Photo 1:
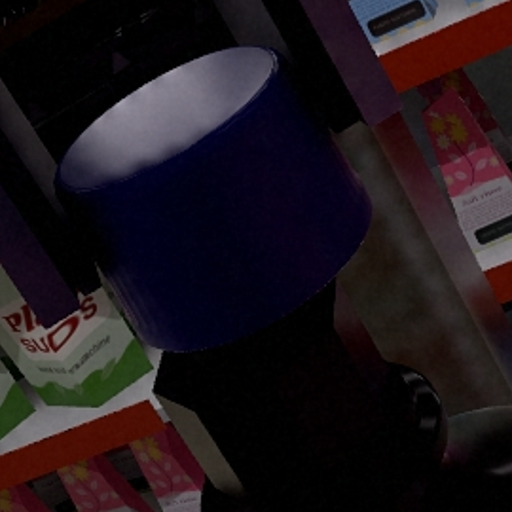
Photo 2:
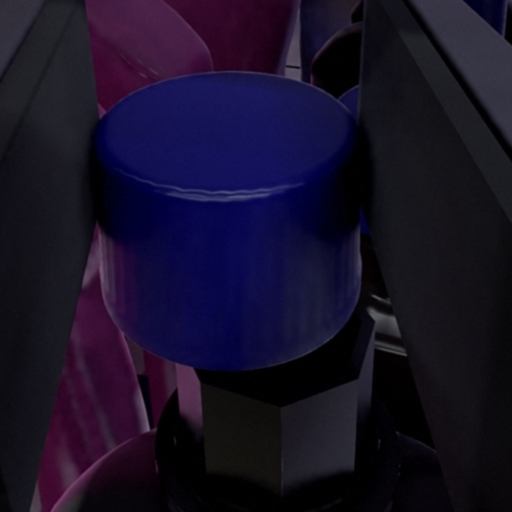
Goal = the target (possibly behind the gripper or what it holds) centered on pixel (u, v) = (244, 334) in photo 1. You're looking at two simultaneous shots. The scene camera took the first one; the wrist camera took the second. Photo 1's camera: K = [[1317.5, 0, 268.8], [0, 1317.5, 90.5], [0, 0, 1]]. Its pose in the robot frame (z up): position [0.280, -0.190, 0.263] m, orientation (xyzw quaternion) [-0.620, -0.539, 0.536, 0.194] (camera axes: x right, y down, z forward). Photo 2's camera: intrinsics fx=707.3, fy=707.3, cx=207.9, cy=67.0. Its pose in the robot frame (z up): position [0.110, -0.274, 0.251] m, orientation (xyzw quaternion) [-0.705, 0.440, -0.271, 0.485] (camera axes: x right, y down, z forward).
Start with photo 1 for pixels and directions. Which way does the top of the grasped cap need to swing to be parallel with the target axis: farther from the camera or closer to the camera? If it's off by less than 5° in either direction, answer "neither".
neither

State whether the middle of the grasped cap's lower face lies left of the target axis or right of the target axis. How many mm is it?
5 mm right

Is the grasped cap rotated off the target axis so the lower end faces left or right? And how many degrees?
0°
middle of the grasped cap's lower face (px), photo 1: (252, 260)
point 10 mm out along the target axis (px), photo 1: (200, 263)
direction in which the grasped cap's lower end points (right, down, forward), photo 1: [0.46, 0.82, 0.34]
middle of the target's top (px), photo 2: (273, 322)
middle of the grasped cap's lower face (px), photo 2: (230, 272)
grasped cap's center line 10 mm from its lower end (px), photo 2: (227, 196)
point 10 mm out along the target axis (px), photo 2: (273, 251)
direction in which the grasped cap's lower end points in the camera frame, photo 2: [0.04, 0.92, 0.40]
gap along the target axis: 7 mm
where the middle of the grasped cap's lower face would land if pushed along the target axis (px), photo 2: (232, 322)
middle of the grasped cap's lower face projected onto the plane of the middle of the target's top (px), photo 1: (283, 312)
